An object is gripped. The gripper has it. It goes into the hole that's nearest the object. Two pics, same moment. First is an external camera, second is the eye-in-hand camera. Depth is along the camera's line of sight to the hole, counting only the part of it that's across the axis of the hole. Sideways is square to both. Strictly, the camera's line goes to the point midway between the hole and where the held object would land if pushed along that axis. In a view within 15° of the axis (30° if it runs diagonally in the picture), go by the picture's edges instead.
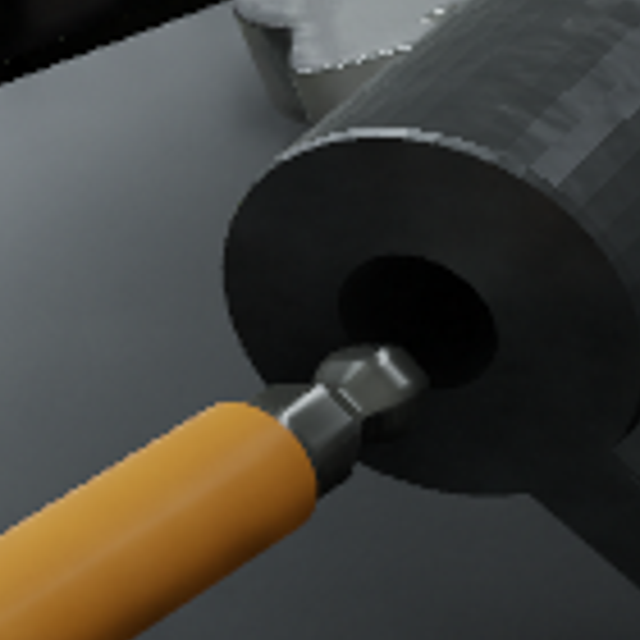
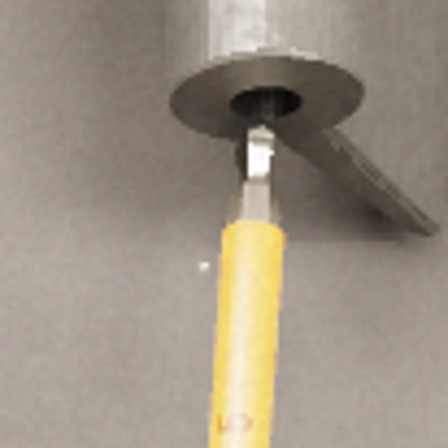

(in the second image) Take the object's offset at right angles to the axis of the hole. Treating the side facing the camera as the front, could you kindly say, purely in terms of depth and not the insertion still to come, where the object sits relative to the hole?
Behind it
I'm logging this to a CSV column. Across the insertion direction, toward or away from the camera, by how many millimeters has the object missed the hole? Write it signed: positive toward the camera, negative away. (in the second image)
-2
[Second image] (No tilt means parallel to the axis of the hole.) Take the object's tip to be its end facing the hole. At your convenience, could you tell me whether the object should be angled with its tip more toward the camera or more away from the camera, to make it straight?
Toward
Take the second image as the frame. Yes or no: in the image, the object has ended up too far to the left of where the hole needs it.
Yes
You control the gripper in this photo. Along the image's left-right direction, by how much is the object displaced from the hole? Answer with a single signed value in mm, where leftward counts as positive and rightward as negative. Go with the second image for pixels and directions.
+1 mm
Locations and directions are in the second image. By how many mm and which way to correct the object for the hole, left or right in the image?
1 mm right
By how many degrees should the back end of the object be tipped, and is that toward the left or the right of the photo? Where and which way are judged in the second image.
4°, toward the right.
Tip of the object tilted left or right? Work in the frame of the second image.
Right
